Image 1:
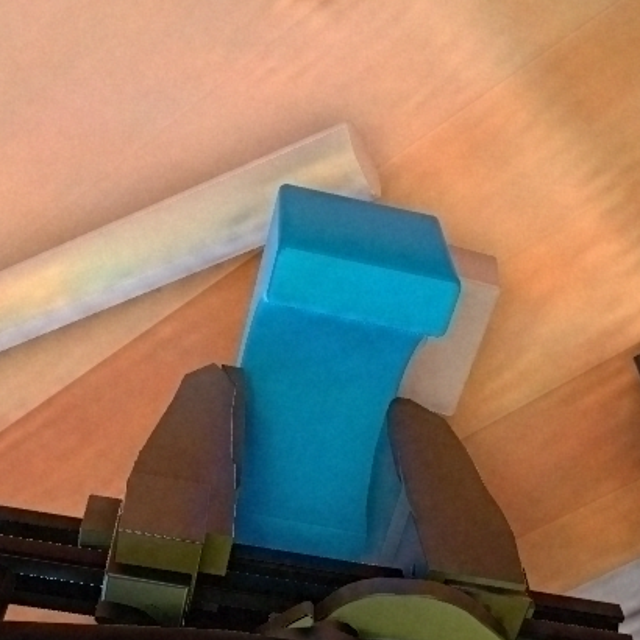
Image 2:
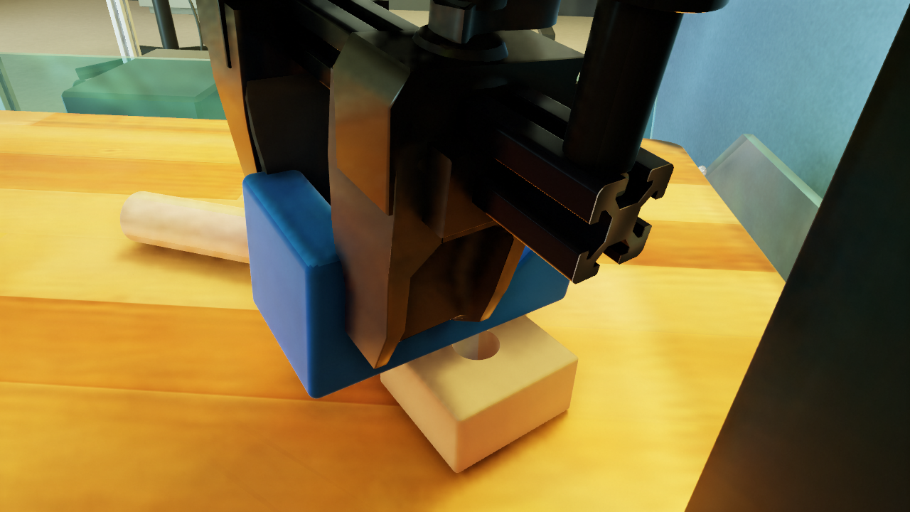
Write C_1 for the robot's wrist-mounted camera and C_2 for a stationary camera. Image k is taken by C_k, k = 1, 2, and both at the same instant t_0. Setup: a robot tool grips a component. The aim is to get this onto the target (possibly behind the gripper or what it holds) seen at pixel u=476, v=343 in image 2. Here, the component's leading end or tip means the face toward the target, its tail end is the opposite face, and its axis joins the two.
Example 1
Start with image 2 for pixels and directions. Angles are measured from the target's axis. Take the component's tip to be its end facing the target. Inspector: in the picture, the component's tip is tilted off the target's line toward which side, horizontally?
Left

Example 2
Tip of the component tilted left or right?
Left

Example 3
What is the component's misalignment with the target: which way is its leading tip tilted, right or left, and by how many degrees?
Left, 6 degrees

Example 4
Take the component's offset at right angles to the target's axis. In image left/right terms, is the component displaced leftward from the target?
Yes

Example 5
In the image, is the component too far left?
Yes

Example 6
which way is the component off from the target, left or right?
left

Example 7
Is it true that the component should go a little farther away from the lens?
No

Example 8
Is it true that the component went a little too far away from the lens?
Yes

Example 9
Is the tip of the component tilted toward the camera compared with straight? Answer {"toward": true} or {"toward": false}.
{"toward": false}
